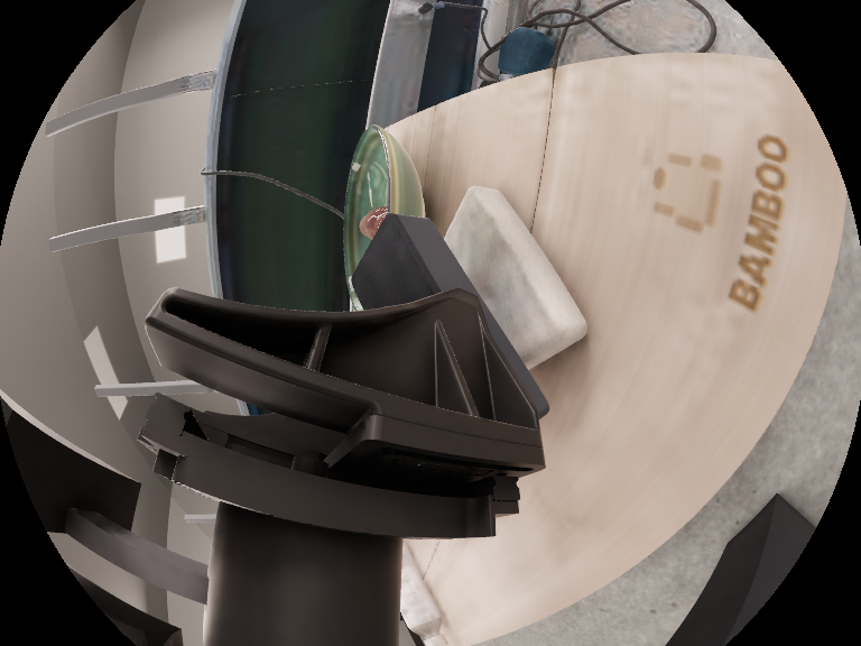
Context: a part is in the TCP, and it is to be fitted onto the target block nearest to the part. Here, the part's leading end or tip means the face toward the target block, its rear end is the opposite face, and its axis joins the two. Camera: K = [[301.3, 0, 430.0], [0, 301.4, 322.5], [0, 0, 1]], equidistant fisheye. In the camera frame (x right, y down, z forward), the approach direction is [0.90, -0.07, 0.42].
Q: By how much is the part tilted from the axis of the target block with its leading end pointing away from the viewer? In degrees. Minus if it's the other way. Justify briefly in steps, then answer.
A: If it were straight, the part would be seen about 61° from end-on
It's seen about 45° from end-on
Its rear end leans 61 - 45 = 16° toward the viewer, so its leading end points away from the viewer
=> +16
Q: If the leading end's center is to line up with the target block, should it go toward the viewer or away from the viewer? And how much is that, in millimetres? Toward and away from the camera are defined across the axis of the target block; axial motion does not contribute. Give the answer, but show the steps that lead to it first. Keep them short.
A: Leading end at (451, 329), target block at (480, 284)
Gap along the axis ≈ 18.8 mm
Pushed straight on, it lands at (480, 326)
Its miss has a component of 1.9 px away from the viewer
Scale that way ≈ 1.02 px/mm
Offset = 1.9 / 1.02 = 1.9 mm
=> Toward, 1.9 mm
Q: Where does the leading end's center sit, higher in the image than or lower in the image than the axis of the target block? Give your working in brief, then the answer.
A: Leading end at (451, 329), target block at (480, 284)
Gap along the axis ≈ 18.8 mm
Pushed straight on, it lands at (480, 326)
Its miss has a component of 42.4 px toward the bottom of the picture
Scale that way ≈ 1.8 px/mm
Offset = 42.4 / 1.8 = 23.6 mm
=> Lower
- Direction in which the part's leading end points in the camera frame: [0.75, -0.11, 0.65]
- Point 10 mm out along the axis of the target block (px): (465, 284)
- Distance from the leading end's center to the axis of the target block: 23.6 mm
